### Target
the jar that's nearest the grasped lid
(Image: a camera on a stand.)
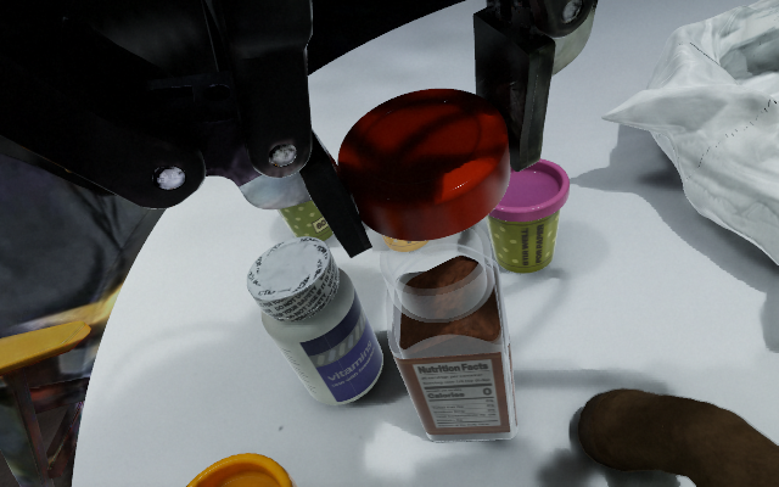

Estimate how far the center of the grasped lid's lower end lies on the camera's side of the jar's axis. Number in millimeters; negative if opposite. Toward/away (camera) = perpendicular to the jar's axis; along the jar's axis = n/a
6.3

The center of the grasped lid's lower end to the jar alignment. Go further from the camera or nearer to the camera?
Further

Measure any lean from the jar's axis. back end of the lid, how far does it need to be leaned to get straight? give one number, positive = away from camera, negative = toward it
+10°

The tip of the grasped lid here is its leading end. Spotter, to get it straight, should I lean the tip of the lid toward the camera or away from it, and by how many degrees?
Toward the camera, 10°

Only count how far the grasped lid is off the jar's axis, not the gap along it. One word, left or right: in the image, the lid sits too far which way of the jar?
right

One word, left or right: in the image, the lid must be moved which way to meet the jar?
left
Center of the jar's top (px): (433, 251)
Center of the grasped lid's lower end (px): (427, 177)
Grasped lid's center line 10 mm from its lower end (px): (421, 150)
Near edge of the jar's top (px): (442, 293)
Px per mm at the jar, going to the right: 3.0
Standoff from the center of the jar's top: 33.9 mm
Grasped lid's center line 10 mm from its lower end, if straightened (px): (421, 146)
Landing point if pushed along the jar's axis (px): (445, 262)
